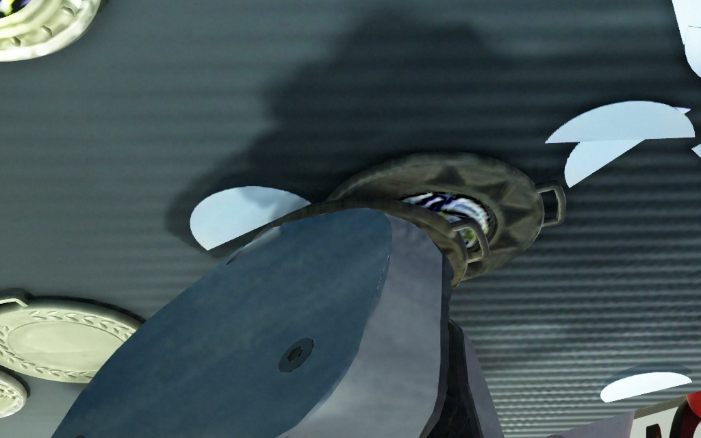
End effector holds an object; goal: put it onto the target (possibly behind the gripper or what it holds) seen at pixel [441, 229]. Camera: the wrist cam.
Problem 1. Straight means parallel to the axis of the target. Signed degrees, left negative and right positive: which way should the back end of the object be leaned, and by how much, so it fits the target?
-2°
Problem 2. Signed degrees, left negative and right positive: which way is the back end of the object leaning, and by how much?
+2°
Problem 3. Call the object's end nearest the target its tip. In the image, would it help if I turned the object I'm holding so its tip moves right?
Yes
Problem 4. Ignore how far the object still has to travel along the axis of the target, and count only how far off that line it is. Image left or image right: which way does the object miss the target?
Image left
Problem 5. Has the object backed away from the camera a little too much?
Yes
